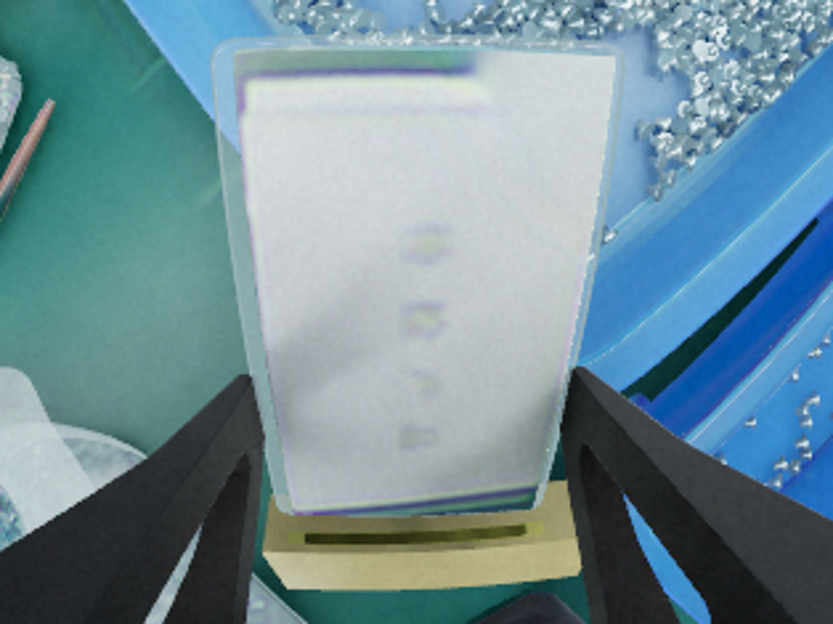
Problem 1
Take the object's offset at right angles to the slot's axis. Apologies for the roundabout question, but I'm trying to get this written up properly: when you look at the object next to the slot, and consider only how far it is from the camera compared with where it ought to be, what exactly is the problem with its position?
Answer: It's too close to the camera

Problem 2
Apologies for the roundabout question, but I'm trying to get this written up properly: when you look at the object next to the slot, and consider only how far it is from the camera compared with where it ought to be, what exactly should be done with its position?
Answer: Move it farther from the camera

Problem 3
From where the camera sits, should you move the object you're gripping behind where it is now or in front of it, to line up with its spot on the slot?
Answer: Behind

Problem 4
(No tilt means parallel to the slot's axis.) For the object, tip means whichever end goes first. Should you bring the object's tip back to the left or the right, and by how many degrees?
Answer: The right, 6°

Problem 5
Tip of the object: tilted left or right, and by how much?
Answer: Left by 6°

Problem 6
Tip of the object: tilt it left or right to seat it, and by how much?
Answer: Right by 6°

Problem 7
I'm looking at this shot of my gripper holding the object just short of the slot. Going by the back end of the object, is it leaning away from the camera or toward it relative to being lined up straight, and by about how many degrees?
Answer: Away from the camera, 9°

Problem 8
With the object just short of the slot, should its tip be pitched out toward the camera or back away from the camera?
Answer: Back away from the camera

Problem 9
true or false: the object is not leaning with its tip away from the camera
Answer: true
